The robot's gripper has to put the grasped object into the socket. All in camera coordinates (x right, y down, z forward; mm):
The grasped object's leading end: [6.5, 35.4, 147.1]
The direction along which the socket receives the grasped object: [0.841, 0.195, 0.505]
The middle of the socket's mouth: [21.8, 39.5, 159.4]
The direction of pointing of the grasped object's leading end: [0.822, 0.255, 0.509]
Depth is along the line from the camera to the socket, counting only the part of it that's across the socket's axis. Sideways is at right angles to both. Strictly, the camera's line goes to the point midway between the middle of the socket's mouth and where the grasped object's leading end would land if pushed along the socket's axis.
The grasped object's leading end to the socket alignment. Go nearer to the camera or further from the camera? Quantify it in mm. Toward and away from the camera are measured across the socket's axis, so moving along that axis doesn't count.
Further, 3 mm
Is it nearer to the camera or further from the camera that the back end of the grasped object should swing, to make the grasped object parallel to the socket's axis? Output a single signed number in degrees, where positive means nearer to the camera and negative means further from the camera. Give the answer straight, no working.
-1
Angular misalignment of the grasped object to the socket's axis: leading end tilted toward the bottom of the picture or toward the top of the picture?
Down
